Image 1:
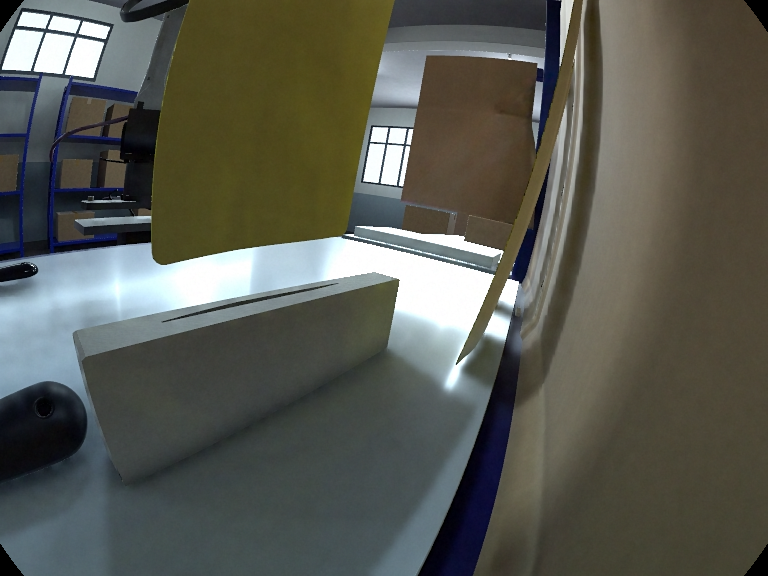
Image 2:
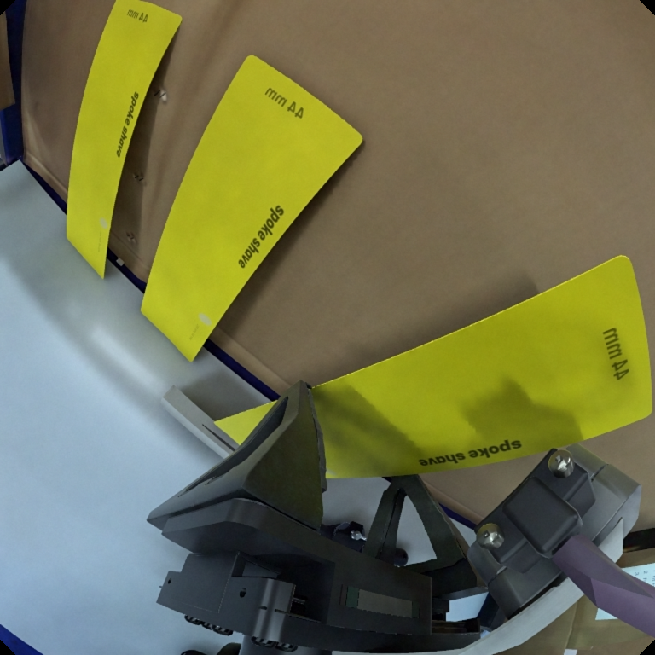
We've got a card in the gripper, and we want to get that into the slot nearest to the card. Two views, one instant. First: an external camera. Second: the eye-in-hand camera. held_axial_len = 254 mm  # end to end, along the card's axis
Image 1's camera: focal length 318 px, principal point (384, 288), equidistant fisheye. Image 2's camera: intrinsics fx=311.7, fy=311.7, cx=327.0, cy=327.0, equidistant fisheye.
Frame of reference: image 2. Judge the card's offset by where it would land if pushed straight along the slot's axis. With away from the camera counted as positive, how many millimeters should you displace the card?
-4.2 mm

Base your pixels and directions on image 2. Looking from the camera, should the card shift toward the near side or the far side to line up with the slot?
Near side

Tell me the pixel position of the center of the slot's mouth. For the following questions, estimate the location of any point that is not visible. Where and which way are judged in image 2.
(236, 452)

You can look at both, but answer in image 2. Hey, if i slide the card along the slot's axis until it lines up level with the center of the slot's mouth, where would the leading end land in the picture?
(241, 452)

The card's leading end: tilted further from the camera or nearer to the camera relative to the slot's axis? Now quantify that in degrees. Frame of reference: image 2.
6° nearer

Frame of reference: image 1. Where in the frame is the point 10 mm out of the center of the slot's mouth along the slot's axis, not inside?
(270, 267)

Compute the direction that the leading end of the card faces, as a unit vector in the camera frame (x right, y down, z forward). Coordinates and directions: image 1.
[-0.20, 0.92, 0.35]

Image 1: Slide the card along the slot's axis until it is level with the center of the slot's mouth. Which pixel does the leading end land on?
(265, 301)

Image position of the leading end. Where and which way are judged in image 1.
(270, 245)

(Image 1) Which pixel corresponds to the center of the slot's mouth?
(267, 297)

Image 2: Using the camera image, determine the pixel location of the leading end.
(247, 452)

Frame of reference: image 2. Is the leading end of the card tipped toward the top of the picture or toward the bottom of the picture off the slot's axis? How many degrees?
0°
